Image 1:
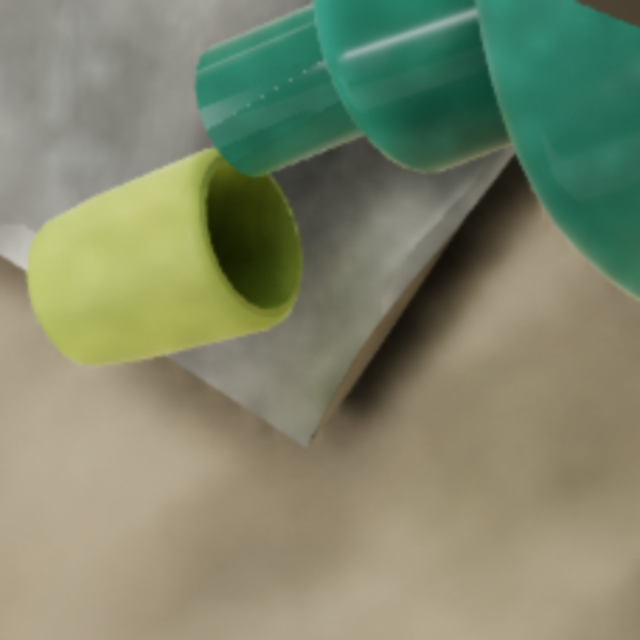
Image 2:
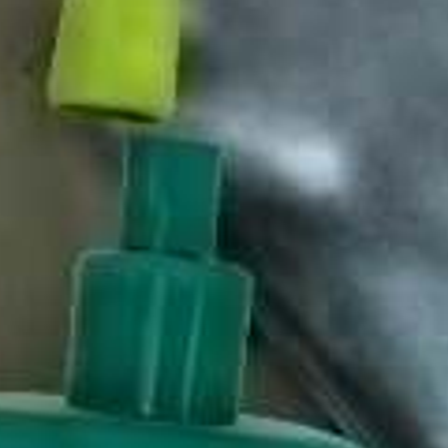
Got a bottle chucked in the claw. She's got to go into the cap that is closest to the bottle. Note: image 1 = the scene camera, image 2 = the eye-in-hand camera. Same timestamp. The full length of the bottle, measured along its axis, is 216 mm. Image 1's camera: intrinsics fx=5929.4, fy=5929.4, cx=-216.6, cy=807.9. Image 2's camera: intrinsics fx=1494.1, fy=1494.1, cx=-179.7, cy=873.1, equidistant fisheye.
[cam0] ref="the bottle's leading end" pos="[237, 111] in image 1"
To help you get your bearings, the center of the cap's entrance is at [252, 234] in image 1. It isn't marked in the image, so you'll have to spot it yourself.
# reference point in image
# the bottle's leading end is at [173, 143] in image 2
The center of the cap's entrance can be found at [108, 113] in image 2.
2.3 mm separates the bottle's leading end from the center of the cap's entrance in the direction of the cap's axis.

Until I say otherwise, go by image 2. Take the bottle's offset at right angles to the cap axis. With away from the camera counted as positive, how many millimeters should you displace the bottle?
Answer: 4.4 mm

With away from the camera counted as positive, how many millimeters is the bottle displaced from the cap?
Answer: -4.4 mm

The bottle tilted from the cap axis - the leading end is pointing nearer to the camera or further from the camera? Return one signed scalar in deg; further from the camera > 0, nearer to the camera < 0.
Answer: 0

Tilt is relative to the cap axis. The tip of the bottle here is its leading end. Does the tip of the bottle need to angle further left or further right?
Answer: Further right

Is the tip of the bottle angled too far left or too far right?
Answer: Too far left
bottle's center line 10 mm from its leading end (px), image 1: [367, 57]
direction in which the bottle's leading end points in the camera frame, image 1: [-0.75, 0.26, 0.61]
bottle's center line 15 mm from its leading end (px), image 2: [161, 303]
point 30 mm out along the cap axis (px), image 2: [65, 420]
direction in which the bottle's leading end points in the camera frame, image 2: [0.05, -0.91, -0.40]
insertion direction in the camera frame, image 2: [0.11, -0.90, -0.41]
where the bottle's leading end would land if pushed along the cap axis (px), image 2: [177, 118]
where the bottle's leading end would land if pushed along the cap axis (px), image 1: [207, 121]

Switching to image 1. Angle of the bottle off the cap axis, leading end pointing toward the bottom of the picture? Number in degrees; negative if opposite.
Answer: +3

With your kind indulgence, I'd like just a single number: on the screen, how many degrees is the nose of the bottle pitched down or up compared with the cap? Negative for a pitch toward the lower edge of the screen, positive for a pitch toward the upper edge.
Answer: -3°
